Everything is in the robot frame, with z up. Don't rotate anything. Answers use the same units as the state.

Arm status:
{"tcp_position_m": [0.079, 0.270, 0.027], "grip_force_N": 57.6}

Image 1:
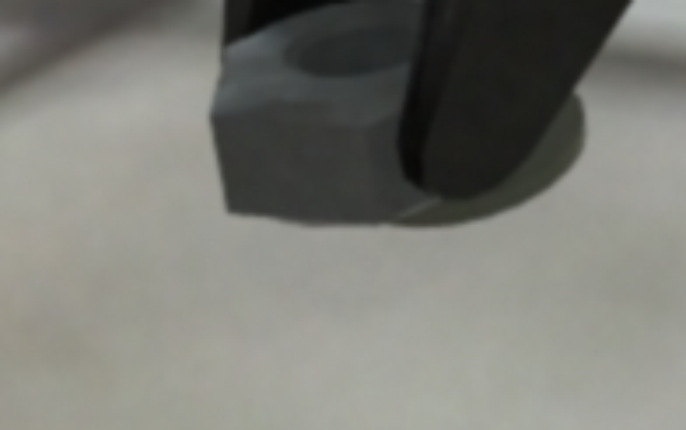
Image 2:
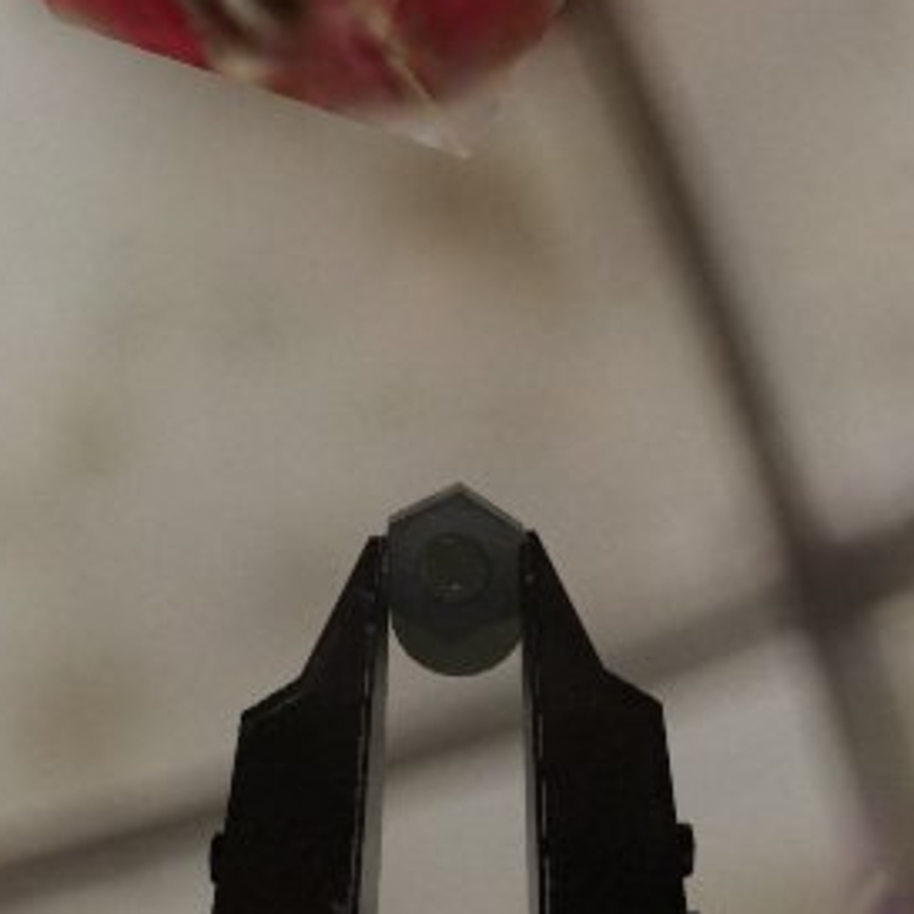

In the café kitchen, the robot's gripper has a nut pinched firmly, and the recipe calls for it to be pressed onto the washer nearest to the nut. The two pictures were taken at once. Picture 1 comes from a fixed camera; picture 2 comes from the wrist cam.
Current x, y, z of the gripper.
[0.079, 0.270, 0.027]

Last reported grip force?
57.6 N

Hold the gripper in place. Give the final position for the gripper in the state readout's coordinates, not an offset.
[0.079, 0.270, 0.027]
